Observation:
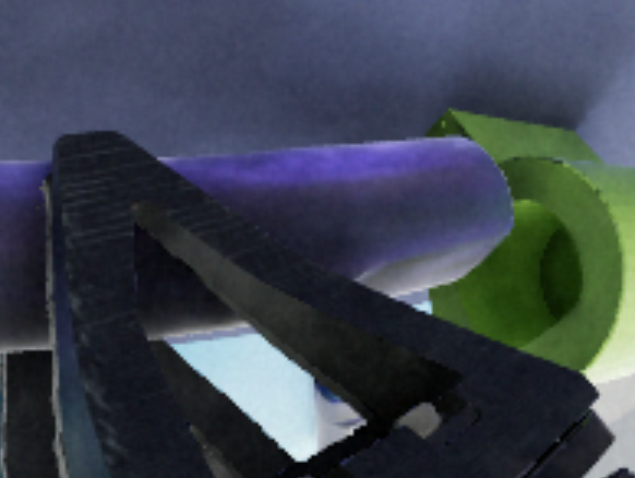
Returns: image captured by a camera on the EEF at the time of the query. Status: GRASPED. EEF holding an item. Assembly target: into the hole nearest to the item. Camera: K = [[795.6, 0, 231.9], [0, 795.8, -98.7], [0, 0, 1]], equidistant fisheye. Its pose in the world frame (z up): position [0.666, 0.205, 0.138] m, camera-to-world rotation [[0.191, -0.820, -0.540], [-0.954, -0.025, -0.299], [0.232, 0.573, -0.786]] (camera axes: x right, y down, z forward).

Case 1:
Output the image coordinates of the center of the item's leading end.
(458, 208)
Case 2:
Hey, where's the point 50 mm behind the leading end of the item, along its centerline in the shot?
(280, 236)
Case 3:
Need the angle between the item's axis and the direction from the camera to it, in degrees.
42.6°
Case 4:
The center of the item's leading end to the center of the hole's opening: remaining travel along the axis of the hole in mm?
4.4 mm
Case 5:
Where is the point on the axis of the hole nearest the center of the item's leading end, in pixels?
(504, 279)
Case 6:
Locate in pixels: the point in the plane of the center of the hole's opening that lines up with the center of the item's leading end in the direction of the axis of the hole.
(470, 209)
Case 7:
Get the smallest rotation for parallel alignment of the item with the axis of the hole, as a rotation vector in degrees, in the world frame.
[-7, 2, -6]
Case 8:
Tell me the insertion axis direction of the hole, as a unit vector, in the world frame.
[-0.32, -0.95, 0.00]
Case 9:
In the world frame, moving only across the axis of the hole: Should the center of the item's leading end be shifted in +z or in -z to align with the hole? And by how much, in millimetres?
+z, 21.5 mm
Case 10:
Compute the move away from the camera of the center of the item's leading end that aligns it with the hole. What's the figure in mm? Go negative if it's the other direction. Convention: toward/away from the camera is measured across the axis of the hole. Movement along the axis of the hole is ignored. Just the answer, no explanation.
-14.7
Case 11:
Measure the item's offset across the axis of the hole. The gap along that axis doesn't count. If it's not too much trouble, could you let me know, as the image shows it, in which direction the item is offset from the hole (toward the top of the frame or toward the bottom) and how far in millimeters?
Toward the top of the frame, 15.9 mm
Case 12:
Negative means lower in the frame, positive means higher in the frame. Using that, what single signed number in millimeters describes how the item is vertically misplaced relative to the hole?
+15.9 mm
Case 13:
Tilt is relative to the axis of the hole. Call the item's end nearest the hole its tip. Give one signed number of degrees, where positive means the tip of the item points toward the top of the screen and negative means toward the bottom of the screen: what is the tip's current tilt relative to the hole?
9.6
